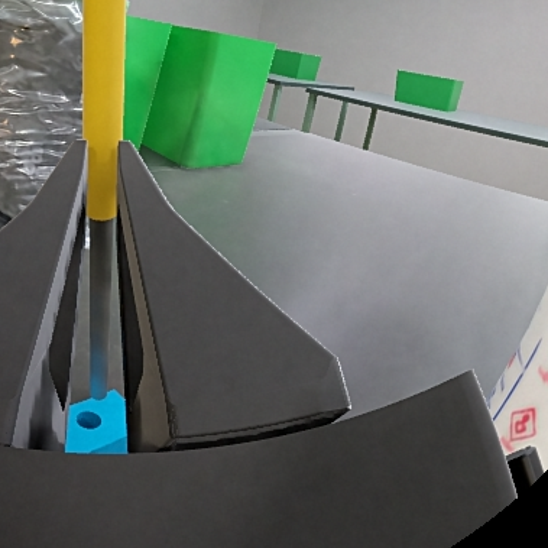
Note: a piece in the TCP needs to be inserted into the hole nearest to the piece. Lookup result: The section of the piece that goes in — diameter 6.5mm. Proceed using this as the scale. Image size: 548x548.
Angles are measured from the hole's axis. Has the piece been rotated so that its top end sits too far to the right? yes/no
no
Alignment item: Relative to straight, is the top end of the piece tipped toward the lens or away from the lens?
The top end is tipped 10° toward the lens.
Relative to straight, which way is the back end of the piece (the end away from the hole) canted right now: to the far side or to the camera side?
Camera side
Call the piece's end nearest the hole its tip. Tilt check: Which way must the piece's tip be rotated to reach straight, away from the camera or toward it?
The tip must be rotated 10° toward the camera.
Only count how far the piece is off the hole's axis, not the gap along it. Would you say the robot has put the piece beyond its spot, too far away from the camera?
No
